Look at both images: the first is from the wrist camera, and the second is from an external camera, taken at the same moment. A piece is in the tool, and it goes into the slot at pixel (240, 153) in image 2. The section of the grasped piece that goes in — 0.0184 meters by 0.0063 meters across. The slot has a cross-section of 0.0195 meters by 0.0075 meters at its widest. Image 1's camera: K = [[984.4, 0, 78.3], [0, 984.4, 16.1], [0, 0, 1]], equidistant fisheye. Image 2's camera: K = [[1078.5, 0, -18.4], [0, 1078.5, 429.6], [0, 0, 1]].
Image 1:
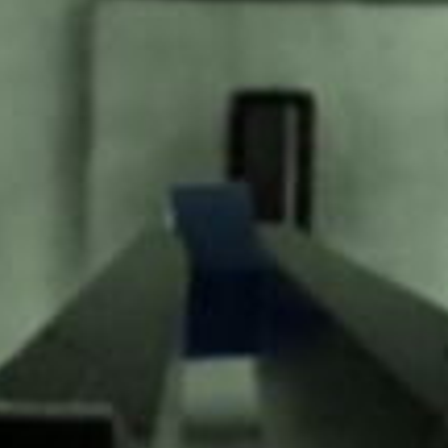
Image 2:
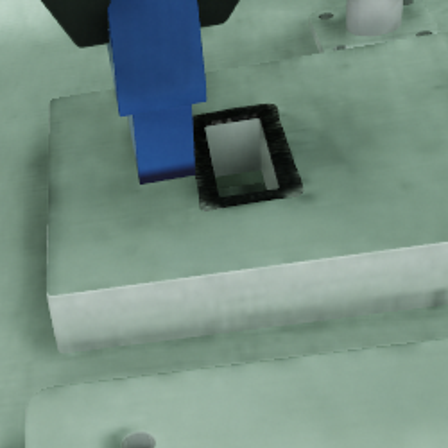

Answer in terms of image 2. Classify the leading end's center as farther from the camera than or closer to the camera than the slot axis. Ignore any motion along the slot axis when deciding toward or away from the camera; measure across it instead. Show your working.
Leading end at (157, 133), slot at (240, 153)
Gap along the axis ≈ 9.3 mm
Pushed straight in, it lands at (164, 200)
Its miss has a component of 37.8 px closer to the camera
Scale that way ≈ 4.15 px/mm
Offset = 37.8 / 4.15 = 9.1 mm
Final answer: Closer

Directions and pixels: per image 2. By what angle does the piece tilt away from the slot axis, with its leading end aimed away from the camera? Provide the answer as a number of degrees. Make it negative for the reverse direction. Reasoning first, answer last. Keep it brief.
If it were straight, the piece would be seen about 62° from end-on
It's seen about 55° from end-on
Its back end leans 62 - 55 = 7° closer to the camera, so its leading end points farther from the camera
Final answer: +7

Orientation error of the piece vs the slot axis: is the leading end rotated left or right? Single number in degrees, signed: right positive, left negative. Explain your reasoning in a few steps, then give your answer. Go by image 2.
Leading end at (157, 133)
10 mm back along its center line: (151, 57)
If it were straight, that would be at (148, 53)
The difference has a component of 2.1 px right
At about 9.11 px/mm, that's 2.1 / 9.11 = 0.2 mm
Its back end leans asin(0.2 / 10) = 1° that way, so its leading end points left
Final answer: -1

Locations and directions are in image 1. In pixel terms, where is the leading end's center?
(199, 247)

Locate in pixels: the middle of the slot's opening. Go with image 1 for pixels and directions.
(270, 177)

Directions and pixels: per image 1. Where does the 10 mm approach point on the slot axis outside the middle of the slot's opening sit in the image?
(281, 183)

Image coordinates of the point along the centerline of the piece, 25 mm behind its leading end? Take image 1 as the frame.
(220, 309)

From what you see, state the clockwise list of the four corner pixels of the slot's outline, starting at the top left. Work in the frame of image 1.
(245, 105), (298, 106), (294, 246), (240, 246)

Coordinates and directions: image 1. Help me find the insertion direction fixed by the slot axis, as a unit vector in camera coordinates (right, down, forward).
[0.05, 0.08, 1.00]

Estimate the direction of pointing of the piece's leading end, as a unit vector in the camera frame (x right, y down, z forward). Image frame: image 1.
[0.03, -0.03, 1.00]

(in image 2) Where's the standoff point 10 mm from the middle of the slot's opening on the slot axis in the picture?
(236, 80)

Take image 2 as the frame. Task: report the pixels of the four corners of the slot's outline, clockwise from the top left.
(203, 121), (259, 112), (281, 188), (218, 197)

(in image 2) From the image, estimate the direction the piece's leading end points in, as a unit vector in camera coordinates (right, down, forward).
[0.19, 0.64, 0.74]

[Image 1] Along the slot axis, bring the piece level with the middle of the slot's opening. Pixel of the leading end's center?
(194, 237)

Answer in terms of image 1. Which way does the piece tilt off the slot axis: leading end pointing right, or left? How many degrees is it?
Left, 1°

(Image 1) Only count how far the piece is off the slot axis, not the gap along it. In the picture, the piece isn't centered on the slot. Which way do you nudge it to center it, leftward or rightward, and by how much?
Rightward, 10.4 mm
